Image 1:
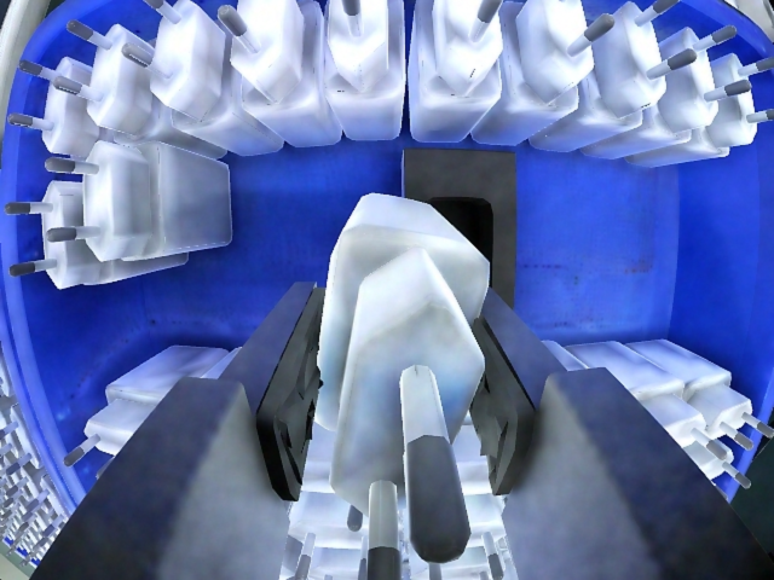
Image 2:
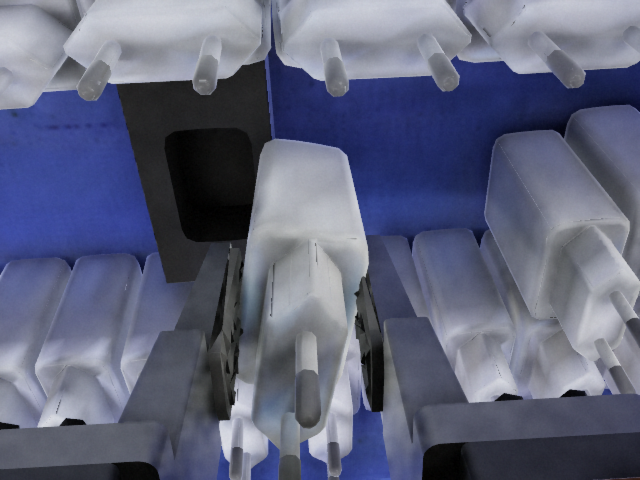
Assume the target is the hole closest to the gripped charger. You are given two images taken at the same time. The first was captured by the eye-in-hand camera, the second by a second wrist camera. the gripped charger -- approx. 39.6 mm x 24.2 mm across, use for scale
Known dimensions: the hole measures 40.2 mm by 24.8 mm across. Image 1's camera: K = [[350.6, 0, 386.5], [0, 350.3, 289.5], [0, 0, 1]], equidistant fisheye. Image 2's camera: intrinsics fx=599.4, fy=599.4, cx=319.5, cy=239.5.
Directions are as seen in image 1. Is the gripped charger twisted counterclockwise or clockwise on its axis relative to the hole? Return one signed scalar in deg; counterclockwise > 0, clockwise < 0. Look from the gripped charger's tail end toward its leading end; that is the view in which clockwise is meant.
-12
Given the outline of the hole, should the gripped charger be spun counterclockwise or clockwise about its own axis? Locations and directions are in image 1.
Counterclockwise
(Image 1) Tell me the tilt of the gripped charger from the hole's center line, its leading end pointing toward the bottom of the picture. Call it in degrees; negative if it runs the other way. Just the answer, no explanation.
-10
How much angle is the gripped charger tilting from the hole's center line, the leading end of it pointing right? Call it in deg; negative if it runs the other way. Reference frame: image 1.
-1
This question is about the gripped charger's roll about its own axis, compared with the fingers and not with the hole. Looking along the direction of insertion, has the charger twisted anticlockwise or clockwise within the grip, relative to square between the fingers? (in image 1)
clockwise
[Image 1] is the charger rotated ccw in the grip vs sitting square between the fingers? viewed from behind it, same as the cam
no
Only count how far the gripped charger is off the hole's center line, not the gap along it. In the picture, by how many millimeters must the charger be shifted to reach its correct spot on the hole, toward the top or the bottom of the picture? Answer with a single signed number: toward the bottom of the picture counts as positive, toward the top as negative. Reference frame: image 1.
-0.9 mm
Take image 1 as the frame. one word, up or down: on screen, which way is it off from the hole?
down
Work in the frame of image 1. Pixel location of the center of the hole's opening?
[458, 255]
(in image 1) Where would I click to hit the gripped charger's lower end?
[387, 260]
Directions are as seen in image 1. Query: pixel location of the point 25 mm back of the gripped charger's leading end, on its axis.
[389, 290]
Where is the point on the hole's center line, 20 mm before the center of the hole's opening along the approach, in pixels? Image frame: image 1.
[471, 261]
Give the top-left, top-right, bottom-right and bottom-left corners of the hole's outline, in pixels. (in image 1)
[422, 196], [493, 197], [490, 311], [422, 312]
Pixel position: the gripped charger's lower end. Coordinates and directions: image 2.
[296, 206]
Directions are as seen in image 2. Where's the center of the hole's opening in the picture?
[215, 188]
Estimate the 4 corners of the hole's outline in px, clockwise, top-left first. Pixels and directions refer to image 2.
[160, 131], [249, 126], [262, 238], [184, 243]
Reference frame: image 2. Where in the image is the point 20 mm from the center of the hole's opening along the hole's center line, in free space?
[209, 228]
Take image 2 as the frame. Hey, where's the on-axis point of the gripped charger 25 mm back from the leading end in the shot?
[296, 249]
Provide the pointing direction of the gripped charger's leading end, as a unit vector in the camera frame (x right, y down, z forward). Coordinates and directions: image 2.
[-0.04, -0.47, 0.88]
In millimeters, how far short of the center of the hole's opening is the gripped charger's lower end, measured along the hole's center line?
13.0 mm
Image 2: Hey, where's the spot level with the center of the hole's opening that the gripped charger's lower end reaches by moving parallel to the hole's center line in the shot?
[294, 182]
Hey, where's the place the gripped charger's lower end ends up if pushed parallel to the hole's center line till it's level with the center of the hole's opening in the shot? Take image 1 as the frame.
[388, 257]
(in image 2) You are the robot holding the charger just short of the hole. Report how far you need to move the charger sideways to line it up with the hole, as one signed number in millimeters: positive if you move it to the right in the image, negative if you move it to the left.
-23.9 mm
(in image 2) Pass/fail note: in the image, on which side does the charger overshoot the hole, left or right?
Right
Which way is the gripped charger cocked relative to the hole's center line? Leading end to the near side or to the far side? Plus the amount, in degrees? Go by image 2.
10 degrees to the far side
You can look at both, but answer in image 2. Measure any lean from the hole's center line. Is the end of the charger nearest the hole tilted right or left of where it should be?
right
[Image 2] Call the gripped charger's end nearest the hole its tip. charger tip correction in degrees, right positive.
-3
